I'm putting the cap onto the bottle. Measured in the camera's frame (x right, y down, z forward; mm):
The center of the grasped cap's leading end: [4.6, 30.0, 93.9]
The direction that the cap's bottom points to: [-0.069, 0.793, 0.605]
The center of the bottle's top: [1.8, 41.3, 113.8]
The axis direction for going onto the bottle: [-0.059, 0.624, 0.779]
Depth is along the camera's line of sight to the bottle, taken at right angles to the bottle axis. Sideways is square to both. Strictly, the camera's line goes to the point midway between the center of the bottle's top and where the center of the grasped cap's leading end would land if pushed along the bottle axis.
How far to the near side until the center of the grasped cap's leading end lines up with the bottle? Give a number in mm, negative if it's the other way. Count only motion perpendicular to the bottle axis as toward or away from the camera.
-3.1
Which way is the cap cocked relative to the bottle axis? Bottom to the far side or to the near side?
near side
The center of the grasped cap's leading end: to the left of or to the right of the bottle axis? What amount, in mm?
2.3 mm right
